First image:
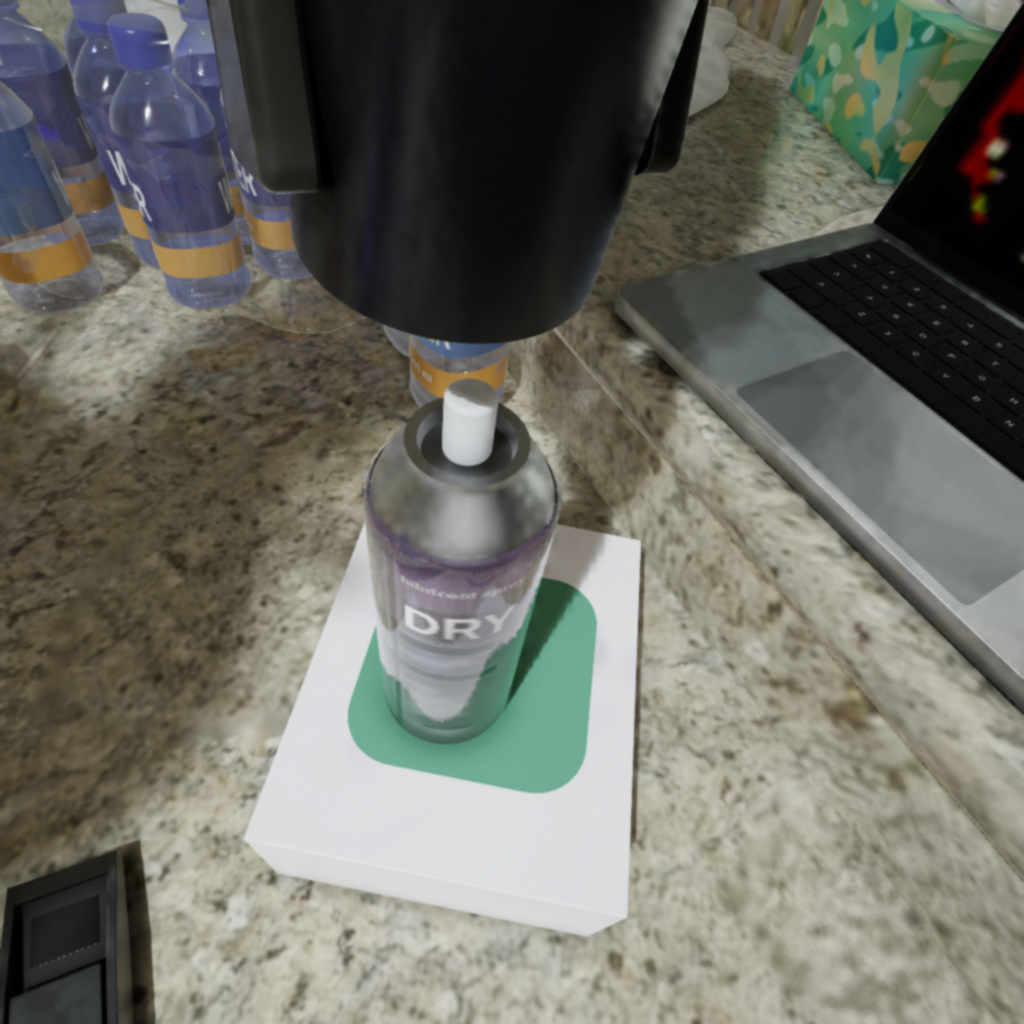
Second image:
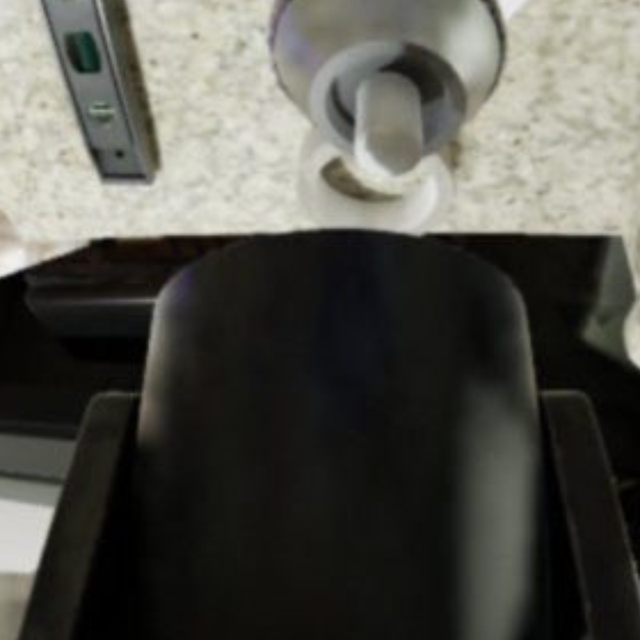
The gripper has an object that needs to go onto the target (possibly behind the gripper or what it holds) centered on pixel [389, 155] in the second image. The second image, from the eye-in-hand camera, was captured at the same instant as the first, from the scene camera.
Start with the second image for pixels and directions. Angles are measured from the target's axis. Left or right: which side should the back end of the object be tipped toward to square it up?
Left
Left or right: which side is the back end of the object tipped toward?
Right
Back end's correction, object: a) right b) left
b
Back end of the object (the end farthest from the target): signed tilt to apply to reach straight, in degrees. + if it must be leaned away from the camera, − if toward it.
-6°
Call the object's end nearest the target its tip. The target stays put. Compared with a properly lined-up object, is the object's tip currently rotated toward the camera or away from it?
The tip is rotated 6° toward the camera.
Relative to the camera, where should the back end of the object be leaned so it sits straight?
Toward the camera
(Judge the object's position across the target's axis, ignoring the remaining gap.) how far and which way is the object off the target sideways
6.7 mm left
